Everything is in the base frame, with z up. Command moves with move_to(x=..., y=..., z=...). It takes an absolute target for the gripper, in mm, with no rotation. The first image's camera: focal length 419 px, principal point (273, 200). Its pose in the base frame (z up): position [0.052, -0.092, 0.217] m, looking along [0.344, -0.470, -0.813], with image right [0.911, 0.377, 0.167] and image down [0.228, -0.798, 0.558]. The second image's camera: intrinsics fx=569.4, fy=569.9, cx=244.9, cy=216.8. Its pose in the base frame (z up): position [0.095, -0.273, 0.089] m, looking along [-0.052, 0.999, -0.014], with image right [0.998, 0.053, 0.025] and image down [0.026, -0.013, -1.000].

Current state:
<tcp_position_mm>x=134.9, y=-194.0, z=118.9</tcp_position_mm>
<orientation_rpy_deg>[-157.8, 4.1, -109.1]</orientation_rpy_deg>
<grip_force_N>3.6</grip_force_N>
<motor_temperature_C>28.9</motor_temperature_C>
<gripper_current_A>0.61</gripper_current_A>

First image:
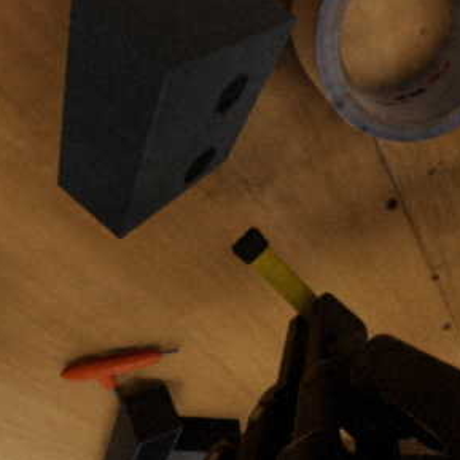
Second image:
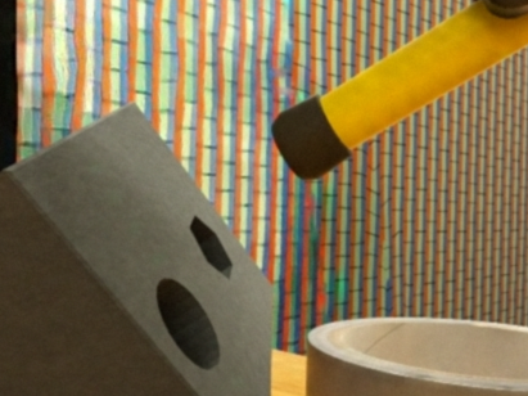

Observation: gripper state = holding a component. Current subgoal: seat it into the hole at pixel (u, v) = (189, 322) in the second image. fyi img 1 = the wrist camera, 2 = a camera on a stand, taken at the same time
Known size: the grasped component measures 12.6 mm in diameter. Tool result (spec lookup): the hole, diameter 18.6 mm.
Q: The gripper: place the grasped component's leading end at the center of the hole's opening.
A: move_to(x=117.7, y=-185.9, z=88.4)

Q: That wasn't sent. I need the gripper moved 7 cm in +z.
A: move_to(x=134.9, y=-194.0, z=188.9)
